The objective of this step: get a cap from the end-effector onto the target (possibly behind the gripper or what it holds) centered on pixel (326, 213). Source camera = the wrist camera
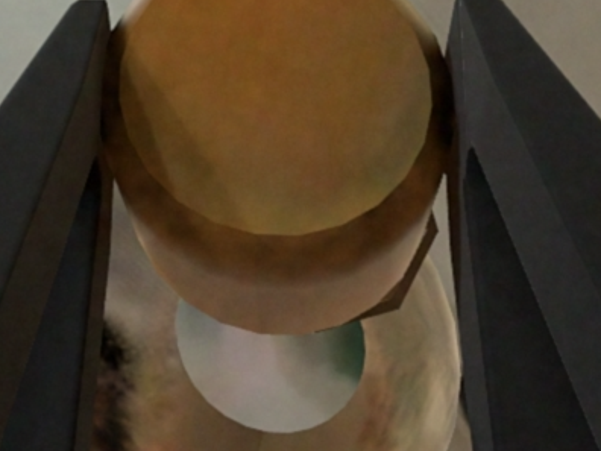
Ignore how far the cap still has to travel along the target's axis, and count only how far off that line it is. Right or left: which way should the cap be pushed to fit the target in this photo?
It should be pushed to the right.
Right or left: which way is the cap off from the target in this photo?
It's off to the left.
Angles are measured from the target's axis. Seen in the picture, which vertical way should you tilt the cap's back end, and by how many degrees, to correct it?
Down, 11.0°
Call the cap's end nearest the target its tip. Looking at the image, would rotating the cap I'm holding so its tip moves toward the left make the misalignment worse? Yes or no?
No
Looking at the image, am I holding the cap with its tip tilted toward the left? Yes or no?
No
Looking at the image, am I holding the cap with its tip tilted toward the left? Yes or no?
No
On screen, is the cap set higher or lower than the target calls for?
higher
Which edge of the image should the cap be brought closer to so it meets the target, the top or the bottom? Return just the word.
bottom
